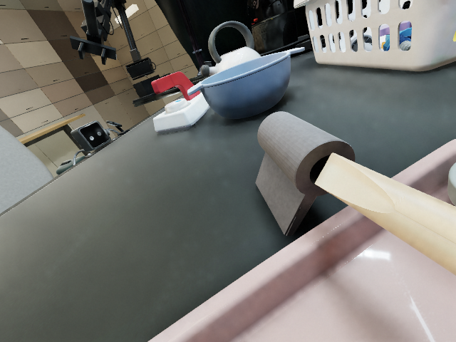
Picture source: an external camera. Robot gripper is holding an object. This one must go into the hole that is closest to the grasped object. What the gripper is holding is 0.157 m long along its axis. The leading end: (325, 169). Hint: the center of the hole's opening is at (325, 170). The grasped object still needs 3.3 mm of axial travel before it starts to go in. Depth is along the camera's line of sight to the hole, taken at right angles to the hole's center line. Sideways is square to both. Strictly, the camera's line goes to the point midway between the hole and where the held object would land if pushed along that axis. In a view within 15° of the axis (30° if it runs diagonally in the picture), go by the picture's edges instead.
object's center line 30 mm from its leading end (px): (423, 222)
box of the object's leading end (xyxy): [313, 151, 337, 185]
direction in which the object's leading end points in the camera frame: [-0.33, -0.42, 0.84]
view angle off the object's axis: 53°
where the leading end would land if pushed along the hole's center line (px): (319, 164)
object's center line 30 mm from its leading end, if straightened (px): (405, 231)
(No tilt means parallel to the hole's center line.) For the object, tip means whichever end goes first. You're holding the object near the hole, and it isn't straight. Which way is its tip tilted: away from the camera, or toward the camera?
toward
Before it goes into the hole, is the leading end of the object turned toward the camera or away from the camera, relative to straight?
toward
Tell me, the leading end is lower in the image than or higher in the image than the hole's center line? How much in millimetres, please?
higher, 0.4 mm
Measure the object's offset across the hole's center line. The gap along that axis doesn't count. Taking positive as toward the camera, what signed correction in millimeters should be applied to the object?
-4.3 mm
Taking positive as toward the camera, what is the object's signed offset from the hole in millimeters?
+4.3 mm
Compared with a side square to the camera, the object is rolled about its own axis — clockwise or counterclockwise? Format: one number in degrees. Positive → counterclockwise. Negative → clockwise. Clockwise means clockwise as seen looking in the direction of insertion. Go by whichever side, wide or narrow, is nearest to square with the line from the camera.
+8
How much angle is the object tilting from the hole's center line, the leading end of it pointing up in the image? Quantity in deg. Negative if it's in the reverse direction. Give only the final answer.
-8
